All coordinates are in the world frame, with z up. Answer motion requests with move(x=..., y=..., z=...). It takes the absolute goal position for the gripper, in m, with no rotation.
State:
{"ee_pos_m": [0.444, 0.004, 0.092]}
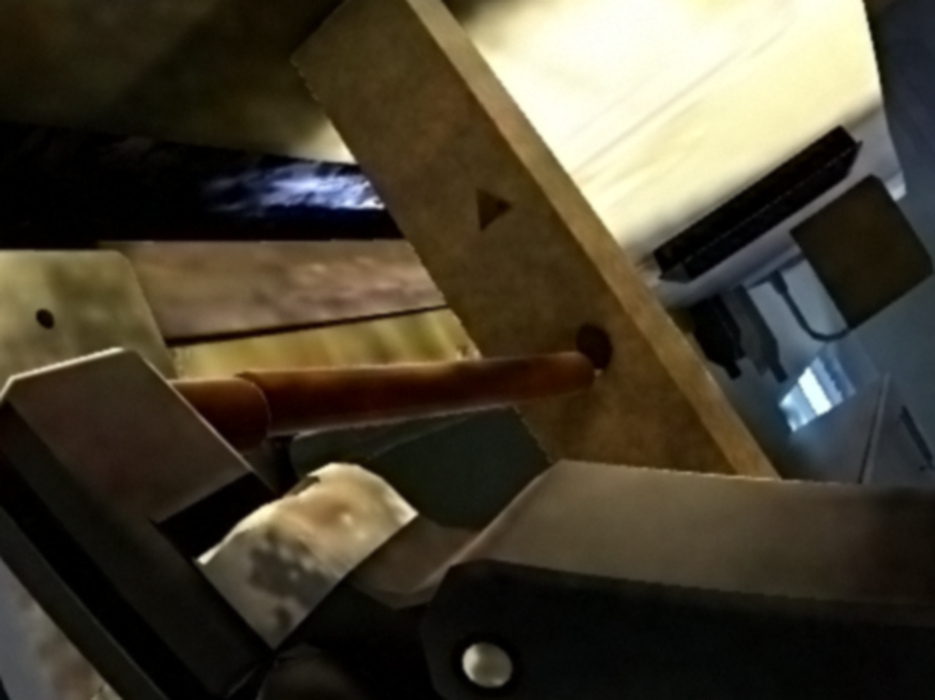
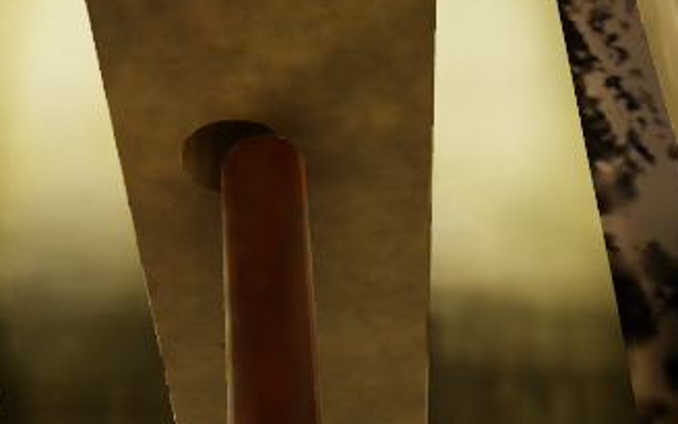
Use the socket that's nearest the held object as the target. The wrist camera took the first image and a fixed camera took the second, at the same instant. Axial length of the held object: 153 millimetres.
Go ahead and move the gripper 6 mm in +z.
move(x=0.444, y=0.004, z=0.098)
